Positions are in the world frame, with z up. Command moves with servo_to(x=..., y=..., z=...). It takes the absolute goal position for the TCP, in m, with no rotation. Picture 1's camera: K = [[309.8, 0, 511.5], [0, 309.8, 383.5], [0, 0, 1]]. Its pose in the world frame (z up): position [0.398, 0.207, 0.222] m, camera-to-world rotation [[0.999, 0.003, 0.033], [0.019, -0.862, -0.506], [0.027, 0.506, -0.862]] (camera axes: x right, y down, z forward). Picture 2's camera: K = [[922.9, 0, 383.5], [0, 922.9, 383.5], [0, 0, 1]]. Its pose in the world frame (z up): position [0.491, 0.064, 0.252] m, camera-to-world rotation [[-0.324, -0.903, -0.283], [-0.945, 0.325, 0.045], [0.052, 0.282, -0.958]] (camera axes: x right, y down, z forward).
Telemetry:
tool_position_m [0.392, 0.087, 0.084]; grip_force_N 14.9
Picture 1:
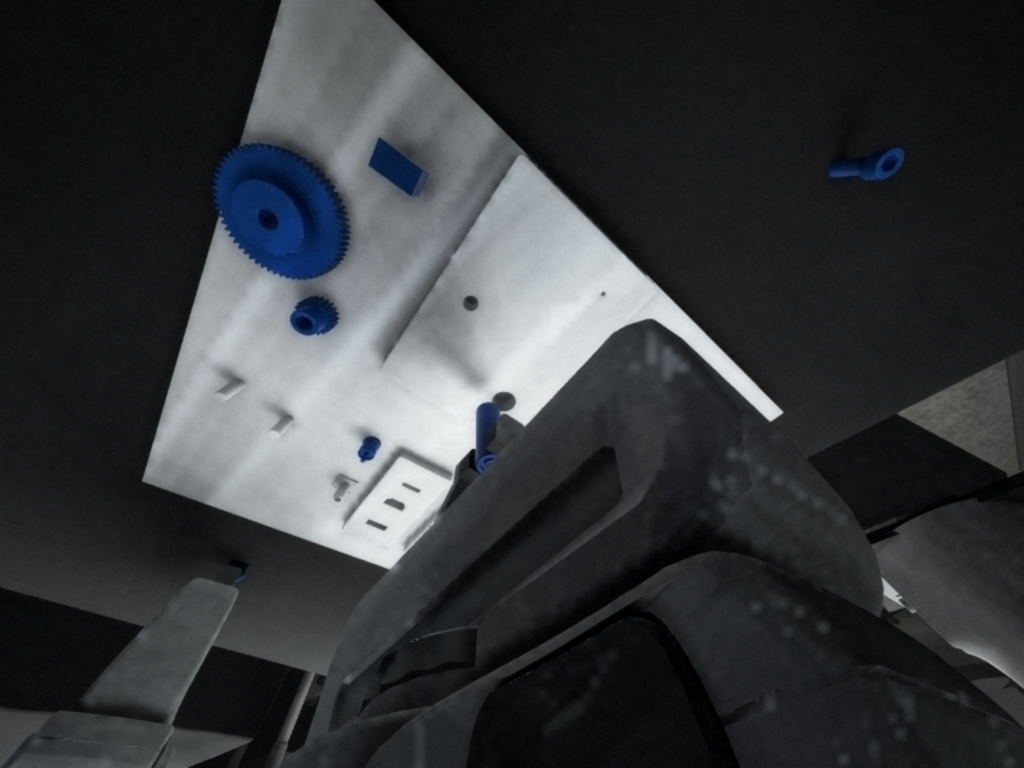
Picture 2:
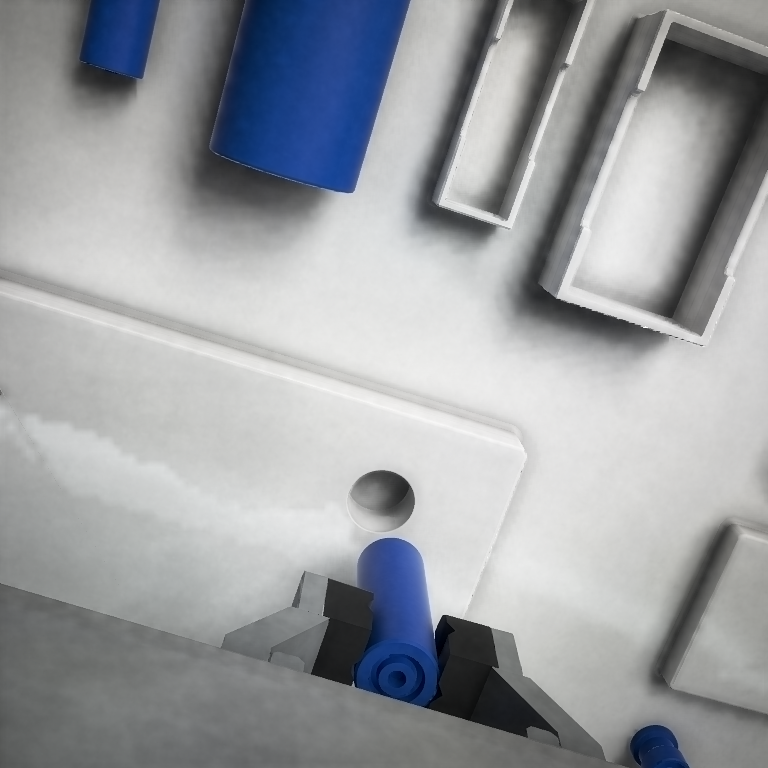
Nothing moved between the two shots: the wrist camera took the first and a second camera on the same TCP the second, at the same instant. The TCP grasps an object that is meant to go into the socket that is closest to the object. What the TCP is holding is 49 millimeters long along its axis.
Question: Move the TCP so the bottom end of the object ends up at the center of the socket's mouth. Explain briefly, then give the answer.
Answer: Now at [0.392, 0.087, 0.084]
Move by [0.010, -0.002, -0.015]
x: 0.392 + 0.010 = 0.402
y: 0.087 - 0.002 = 0.085
z: 0.084 - 0.015 = 0.069
Answer: servo_to(x=0.402, y=0.085, z=0.069)
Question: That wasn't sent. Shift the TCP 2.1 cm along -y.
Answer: servo_to(x=0.392, y=0.066, z=0.084)
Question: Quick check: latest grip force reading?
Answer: 14.9 N
